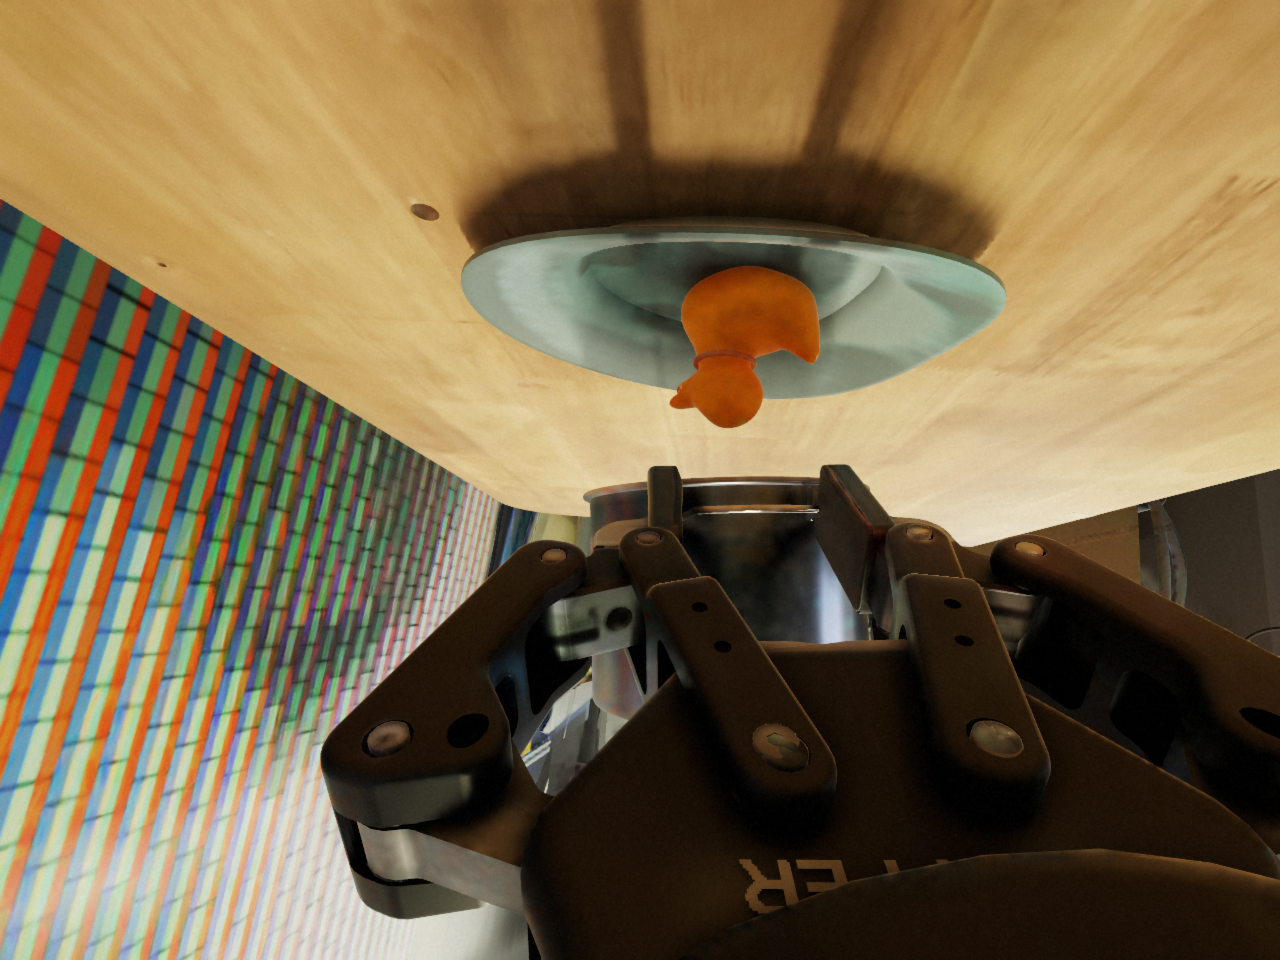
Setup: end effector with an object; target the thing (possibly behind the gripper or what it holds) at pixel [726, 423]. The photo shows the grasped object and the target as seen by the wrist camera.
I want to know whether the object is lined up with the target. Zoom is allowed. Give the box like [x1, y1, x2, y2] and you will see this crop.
[540, 300, 970, 730]
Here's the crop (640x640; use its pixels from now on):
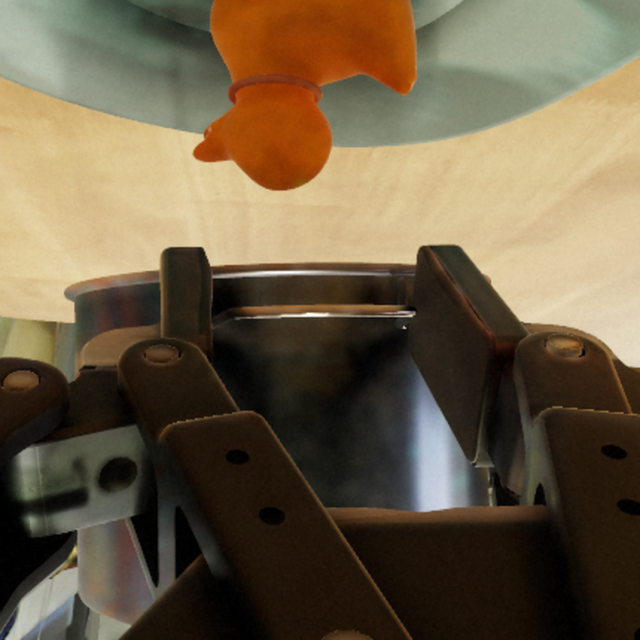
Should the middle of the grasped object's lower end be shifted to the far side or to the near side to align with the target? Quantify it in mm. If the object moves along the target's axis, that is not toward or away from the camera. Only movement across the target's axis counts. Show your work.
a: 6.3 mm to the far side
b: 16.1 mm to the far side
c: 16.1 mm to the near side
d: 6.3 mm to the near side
Leading end at [271, 286], target at [278, 183]
Gap along the axis ≈ 23.0 mm
Pushed straight on, it lands at [277, 191]
Its miss has a component of 7.9 px to the far side
Scale that way ≈ 1.26 px/mm
Offset = 7.9 / 1.26 = 6.3 mm
=> d
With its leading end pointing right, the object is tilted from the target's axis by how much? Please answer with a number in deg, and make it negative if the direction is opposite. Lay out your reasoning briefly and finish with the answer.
Leading end at [271, 286]
30 mm back along its center line: [275, 417]
If it were straight, that would be at [262, 417]
The difference has a component of 12.8 px right
At about 4.46 px/mm, that's 12.8 / 4.46 = 2.9 mm
Its tail end leans asin(2.9 / 30) = 6° that way, so its leading end points left
=> -6
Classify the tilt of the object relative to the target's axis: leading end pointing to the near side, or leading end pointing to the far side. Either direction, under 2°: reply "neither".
near side
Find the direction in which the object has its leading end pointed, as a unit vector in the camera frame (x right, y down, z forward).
[-0.02, -0.99, 0.12]
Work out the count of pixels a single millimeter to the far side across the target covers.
1.3
